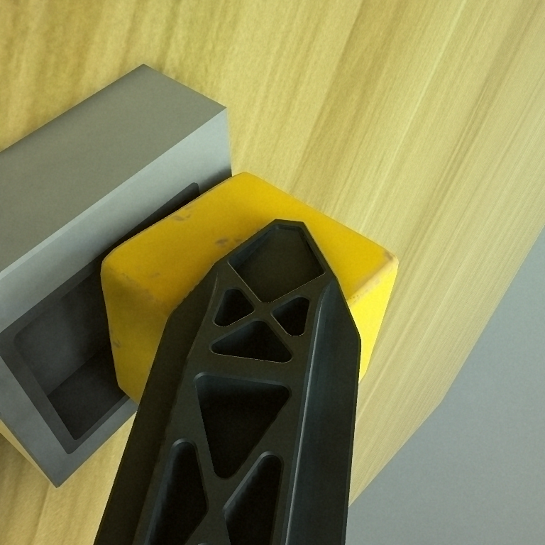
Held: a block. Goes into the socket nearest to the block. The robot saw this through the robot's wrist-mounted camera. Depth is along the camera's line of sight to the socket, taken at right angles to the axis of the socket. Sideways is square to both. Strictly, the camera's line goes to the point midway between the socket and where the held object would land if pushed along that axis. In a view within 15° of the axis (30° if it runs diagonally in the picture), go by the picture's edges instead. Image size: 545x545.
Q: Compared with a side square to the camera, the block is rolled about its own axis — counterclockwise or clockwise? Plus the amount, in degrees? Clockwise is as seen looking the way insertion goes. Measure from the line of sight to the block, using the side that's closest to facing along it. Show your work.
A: Across its leading end, its midline runs from [105, 329] to [240, 234]
Square to the camera, that would run from [123, 353] to [232, 204]
So it's rolled about 33° clockwise
So: Clockwise, 33°
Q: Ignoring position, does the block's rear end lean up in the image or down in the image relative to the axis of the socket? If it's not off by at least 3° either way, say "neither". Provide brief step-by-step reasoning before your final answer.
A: Leading end at [178, 278]
10 mm back along its center line: [212, 301]
If it were straight, that would be at [212, 301]
The difference has a component of 0.5 px down in the image
At about 4.74 px/mm, that's 0.5 / 4.74 = 0.1 mm
Its rear end leans asin(0.1 / 10) = 1° that way, so its leading end points up in the image
So: neither
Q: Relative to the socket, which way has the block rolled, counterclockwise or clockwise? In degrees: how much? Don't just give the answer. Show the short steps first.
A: Across its leading end, its midline runs from [105, 329] to [240, 234]
Matched to the socket, that would run from [107, 338] to [240, 225]
So it's rolled about 8° clockwise
So: Clockwise, 8°
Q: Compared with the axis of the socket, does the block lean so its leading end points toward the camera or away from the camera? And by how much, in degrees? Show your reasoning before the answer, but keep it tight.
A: If it were straight, the block would be seen about 60° from end-on
It's seen about 59° from end-on
Its rear end leans 60 - 59 = 1° toward the camera, so its leading end points away from the camera
So: Away, 1°
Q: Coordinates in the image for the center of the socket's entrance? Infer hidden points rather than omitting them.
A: [129, 325]
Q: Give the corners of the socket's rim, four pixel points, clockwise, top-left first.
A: [10, 338], [189, 195], [208, 316], [75, 442]
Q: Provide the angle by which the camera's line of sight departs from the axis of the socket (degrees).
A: 59°
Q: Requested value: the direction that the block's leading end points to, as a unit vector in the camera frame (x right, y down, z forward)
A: [-0.76, -0.50, 0.41]
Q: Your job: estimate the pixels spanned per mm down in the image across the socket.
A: 4.7
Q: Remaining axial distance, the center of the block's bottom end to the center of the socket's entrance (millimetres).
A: 3.4 mm
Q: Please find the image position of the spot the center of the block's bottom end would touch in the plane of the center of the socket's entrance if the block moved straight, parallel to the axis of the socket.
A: [167, 270]
